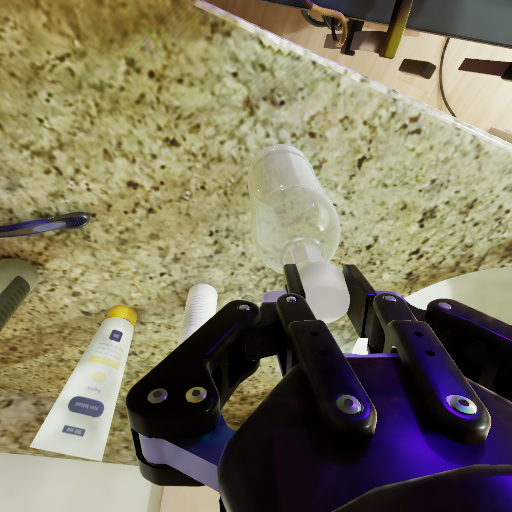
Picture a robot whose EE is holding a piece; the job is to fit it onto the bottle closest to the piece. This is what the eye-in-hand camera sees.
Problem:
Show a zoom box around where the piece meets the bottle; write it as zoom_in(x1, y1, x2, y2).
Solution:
zoom_in(260, 230, 380, 350)
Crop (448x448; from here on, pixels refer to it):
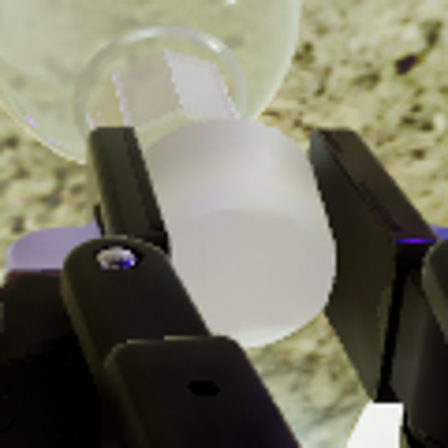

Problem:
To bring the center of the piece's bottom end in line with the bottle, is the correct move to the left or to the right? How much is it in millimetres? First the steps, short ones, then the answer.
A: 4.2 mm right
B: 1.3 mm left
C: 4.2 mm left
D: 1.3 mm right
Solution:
Leading end at (217, 193), bottle at (179, 170)
Gap along the axis ≈ 4.3 mm
Pushed straight on, it lands at (211, 175)
Its miss has a component of 28.3 px to the right
Scale that way ≈ 6.78 px/mm
Offset = 28.3 / 6.78 = 4.2 mm
Answer: C

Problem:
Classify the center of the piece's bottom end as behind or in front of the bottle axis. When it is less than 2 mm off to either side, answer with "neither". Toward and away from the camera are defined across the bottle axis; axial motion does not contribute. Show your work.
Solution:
Leading end at (217, 193), bottle at (179, 170)
Gap along the axis ≈ 4.3 mm
Pushed straight on, it lands at (211, 175)
Its miss has a component of 13.5 px away from the viewer
Scale that way ≈ 5.11 px/mm
Offset = 13.5 / 5.11 = 2.6 mm
Answer: behind
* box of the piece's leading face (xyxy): [121, 117, 313, 263]
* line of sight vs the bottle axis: 40°
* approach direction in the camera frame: [-0.05, -0.57, 0.82]
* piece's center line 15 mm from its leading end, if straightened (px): (240, 264)
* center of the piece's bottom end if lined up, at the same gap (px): (185, 188)
